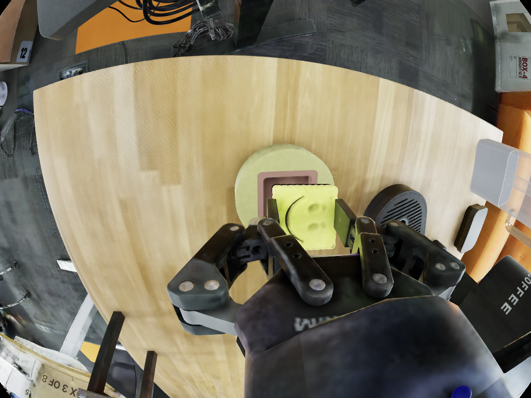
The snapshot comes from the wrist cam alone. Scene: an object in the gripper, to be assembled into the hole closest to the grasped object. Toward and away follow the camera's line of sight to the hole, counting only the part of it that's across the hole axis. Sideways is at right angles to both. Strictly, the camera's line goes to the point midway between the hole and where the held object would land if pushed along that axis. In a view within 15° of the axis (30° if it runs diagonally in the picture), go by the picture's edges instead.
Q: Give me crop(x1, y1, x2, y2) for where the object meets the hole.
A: crop(220, 90, 390, 260)
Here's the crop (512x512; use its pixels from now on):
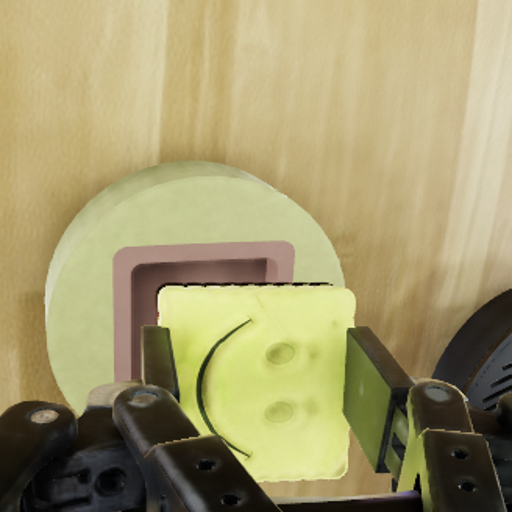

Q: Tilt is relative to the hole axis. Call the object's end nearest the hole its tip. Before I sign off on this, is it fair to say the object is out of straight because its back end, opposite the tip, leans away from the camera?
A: No
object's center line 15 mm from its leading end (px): [254, 384]

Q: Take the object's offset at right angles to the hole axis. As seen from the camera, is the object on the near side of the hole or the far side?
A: near

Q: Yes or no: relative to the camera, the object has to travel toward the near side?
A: No
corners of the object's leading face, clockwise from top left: [154, 282], [335, 281], [328, 458], [155, 463]
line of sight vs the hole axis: 28 degrees
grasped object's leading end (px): [245, 373]
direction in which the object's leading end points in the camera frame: [0.00, -0.12, 0.99]
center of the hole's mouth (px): [203, 330]
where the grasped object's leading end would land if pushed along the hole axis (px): [198, 297]
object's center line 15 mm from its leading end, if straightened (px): [261, 400]
